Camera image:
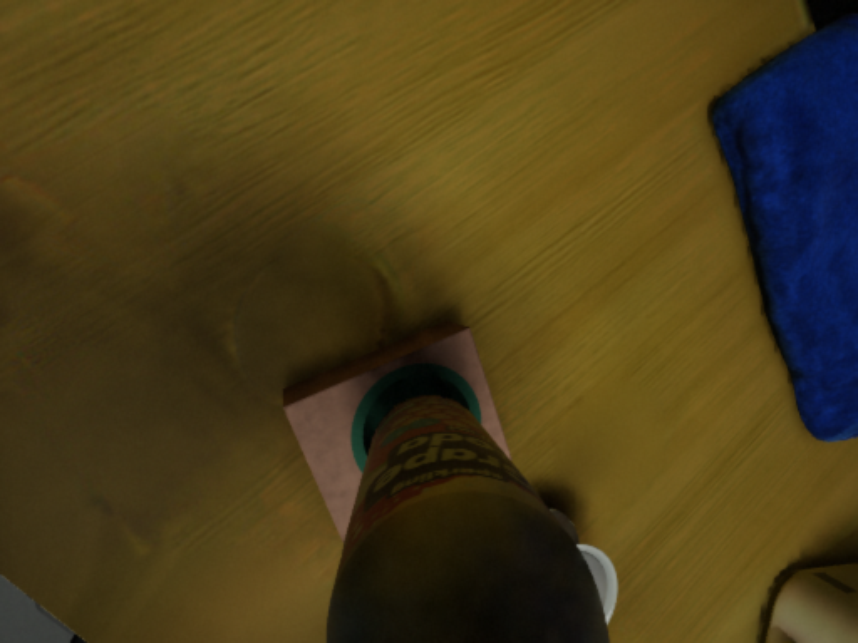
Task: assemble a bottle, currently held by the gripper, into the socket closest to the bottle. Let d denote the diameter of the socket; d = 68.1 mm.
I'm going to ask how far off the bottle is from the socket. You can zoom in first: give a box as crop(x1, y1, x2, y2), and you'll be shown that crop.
crop(338, 123, 858, 643)
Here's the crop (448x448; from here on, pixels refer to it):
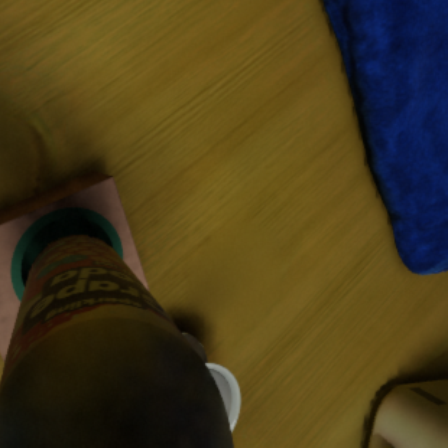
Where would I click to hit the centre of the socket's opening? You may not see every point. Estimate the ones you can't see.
(69, 264)
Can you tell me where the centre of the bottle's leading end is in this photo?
(77, 284)
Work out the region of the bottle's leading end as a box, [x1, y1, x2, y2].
[27, 234, 127, 335]
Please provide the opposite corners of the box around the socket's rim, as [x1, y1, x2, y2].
[21, 217, 114, 311]
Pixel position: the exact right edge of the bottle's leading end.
(127, 281)
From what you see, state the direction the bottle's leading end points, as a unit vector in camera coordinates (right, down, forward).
[-0.07, 0.00, 1.00]
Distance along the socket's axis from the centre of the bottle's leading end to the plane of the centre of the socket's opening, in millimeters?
20 mm
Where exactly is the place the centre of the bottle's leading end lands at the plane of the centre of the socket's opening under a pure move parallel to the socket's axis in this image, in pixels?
(68, 273)
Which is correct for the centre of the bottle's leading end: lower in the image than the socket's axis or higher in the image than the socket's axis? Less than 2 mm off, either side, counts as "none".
Lower
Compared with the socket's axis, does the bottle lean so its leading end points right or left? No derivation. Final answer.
Right
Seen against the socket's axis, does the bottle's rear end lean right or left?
Left
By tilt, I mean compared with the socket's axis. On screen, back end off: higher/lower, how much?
Higher, 7°
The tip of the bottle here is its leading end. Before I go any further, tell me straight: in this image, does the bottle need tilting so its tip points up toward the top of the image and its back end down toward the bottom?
Yes
